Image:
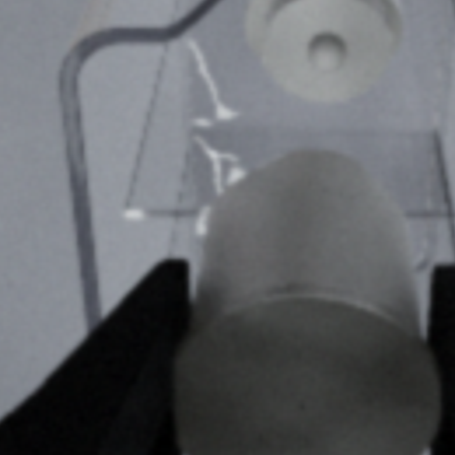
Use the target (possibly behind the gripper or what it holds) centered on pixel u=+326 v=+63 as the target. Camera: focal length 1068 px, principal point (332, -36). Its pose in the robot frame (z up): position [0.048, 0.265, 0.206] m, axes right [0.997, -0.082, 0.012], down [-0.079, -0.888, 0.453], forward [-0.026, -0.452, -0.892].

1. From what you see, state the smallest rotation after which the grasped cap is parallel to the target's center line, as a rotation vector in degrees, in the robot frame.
[4, 0, 0]
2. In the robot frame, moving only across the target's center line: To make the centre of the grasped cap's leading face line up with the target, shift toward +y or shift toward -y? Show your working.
Move to the right ≈ 2.5 mm, along [1.00, -0.09, 0.00]
Move further from the camera ≈ -3.2 mm, along [-0.09, -1.00, 0.00]
y: 2.5 × -0.09 + -3.2 × -1.0 = 3.0 mm
Answer: +y
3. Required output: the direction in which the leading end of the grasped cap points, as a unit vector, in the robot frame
[0.00, -0.07, -1.00]
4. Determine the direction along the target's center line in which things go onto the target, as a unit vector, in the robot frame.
[0.00, 0.00, -1.00]
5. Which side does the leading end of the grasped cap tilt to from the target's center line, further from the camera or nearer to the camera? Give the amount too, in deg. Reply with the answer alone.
further, 4 degrees
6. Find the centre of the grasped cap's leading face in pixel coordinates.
(307, 236)
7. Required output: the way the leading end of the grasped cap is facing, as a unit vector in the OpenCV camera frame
[-0.01, -0.39, 0.92]
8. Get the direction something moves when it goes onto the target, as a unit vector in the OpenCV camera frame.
[-0.01, -0.45, 0.89]
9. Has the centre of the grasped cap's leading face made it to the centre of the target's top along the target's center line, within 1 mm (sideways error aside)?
no
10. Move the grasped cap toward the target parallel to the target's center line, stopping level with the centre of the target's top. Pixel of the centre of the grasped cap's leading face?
(309, 82)
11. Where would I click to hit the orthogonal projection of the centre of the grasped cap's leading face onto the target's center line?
(328, 214)
